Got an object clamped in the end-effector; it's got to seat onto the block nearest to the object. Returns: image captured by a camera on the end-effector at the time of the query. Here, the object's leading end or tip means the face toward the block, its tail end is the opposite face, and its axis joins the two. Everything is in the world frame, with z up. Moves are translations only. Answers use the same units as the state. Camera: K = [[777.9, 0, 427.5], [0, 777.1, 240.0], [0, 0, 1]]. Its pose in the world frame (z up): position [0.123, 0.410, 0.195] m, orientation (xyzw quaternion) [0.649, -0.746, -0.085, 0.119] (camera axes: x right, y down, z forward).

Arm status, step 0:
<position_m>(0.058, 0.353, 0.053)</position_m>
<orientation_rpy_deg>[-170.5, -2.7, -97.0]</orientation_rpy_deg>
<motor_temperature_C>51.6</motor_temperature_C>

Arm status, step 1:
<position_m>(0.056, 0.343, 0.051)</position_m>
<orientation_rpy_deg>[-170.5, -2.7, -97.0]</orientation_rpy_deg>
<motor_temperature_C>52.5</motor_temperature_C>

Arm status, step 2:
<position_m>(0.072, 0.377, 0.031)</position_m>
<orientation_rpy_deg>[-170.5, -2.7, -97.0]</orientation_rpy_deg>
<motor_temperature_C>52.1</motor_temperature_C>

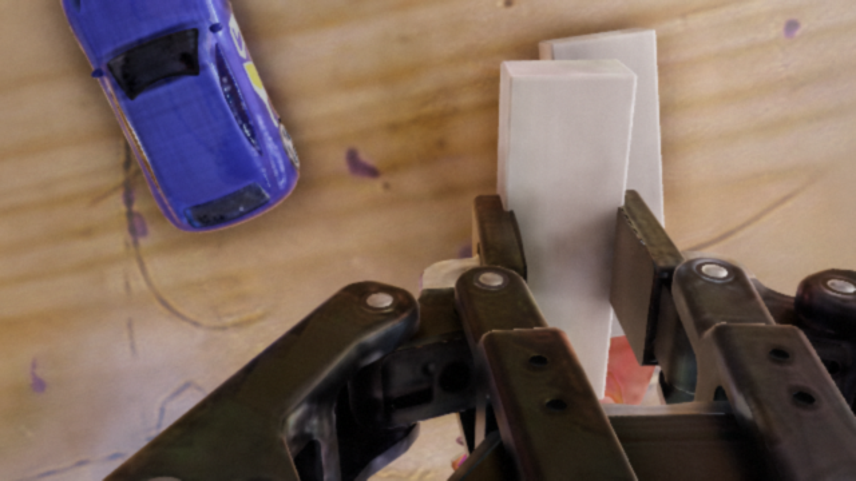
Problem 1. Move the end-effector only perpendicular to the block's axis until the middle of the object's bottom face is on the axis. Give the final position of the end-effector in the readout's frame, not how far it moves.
(0.074, 0.358, 0.031)
